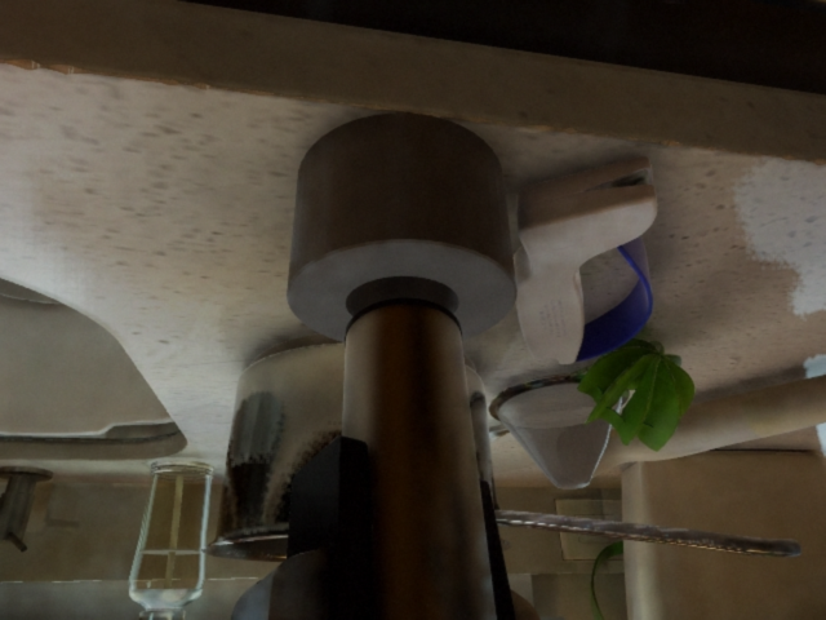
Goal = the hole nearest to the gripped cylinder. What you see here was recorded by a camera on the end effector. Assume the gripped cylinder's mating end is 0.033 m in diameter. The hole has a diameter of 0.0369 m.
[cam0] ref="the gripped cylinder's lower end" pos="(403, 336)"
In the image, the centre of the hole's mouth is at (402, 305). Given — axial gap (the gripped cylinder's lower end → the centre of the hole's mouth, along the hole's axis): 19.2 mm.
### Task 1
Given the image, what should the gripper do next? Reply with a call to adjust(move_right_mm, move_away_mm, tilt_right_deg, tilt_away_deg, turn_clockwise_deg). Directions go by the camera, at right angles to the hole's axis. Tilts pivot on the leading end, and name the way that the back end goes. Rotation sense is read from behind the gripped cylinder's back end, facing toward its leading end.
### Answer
adjust(-0.2, 17.6, -1, 14, 0)

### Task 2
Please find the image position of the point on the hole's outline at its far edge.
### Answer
(402, 329)

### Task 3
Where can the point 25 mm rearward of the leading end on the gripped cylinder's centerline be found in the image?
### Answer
(406, 415)

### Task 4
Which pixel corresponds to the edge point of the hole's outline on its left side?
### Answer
(345, 306)

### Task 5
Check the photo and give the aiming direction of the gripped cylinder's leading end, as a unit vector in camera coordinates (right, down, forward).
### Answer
[-0.04, -0.76, 0.65]

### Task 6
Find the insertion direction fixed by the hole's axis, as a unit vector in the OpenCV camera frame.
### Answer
[-0.02, -0.89, 0.46]

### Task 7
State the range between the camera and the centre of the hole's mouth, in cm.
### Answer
18.2 cm

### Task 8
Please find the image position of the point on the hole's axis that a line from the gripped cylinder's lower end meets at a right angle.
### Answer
(403, 360)

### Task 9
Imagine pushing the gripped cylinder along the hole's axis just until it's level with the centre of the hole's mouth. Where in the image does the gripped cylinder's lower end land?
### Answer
(402, 277)
